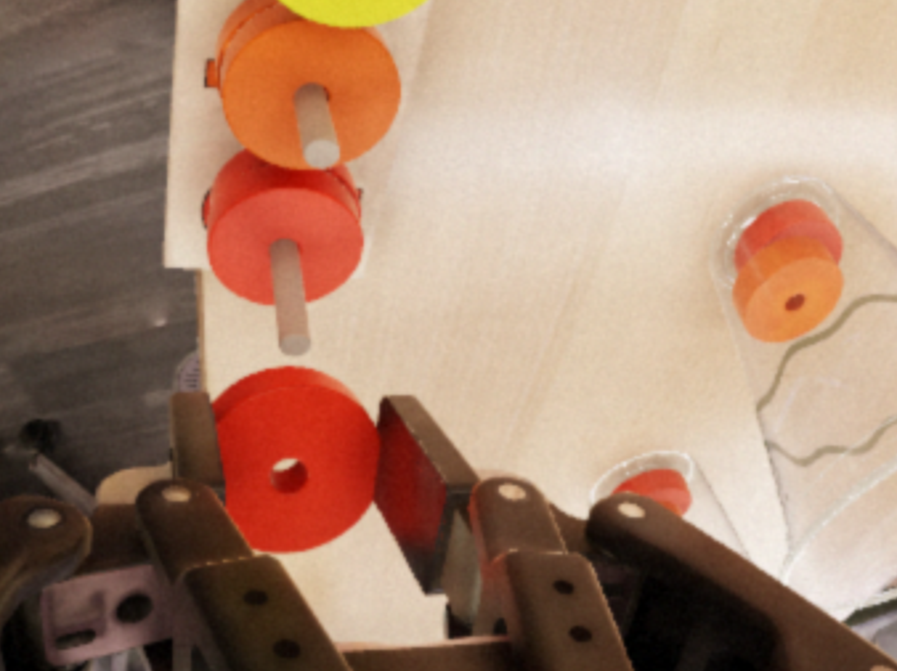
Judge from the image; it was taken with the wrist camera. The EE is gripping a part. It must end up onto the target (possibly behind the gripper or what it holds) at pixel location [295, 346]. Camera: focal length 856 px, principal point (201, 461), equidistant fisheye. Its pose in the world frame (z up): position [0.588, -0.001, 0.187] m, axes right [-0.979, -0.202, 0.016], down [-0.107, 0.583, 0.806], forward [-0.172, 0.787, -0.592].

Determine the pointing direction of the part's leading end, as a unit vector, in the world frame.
[-0.02, 0.46, -0.89]
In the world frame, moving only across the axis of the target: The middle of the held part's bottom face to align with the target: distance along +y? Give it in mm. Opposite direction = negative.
-9.4
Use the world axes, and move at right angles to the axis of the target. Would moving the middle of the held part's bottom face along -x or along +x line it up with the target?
-x
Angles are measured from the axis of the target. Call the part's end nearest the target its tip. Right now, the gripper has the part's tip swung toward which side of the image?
Left
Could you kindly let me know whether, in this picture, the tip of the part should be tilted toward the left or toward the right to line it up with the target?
The tip should be tilted toward the right.
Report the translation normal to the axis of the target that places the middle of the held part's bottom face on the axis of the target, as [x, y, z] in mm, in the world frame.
[-1.6, -9.4, 0.0]
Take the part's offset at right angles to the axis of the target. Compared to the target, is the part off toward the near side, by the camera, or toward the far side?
Toward the far side, 8.3 mm.
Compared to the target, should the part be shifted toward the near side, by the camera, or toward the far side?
Toward the near side, 8.3 mm.
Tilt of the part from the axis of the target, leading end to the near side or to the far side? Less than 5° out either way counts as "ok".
far side
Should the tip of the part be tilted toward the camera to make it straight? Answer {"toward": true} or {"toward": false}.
{"toward": true}
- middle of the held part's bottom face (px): (283, 450)
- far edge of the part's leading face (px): (297, 526)
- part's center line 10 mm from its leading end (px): (292, 473)
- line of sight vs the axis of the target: 46°
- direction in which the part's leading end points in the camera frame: [-0.09, -0.45, 0.89]
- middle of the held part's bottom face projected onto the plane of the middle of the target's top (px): (276, 375)
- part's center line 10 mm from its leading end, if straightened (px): (286, 491)
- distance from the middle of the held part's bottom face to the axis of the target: 9.6 mm
